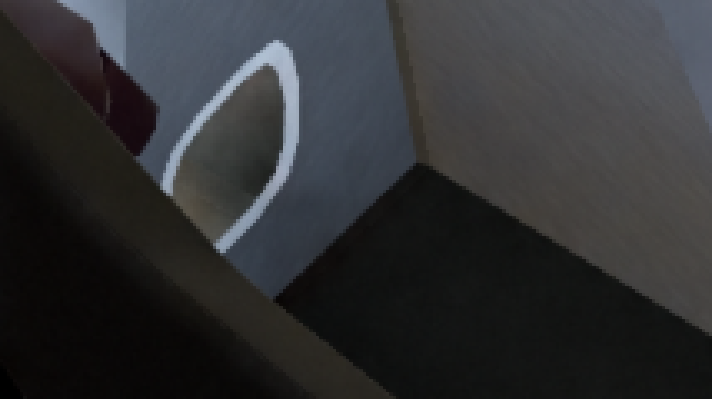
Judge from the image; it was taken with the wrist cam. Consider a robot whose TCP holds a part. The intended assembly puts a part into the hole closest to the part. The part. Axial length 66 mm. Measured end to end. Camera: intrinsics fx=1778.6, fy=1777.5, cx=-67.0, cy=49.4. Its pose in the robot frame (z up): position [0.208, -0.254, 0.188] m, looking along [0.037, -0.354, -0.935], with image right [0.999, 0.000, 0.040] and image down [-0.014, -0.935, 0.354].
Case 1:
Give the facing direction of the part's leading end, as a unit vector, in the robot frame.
[0.78, -0.58, -0.22]

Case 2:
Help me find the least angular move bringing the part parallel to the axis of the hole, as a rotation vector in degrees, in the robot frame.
[-7, -11, 4]

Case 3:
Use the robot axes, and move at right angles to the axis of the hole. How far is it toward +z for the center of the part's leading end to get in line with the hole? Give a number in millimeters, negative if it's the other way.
-2.7

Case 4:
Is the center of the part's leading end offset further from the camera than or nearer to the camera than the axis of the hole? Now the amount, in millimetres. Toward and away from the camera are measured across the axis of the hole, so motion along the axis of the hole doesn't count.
2.4 mm nearer

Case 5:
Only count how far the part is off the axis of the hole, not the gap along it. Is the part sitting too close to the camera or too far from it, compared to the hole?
Too close

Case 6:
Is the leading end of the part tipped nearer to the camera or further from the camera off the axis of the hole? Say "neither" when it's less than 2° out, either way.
Further

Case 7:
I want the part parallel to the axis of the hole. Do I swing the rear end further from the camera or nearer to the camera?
Further

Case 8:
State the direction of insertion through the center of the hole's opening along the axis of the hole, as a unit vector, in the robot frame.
[0.85, -0.53, 0.00]
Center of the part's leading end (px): [125, 135]
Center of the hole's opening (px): [225, 163]
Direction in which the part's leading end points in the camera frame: [0.77, 0.46, 0.44]
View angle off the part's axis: 57°
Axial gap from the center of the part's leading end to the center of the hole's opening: 7.3 mm
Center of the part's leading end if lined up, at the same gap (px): [127, 106]
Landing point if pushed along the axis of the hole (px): [226, 193]
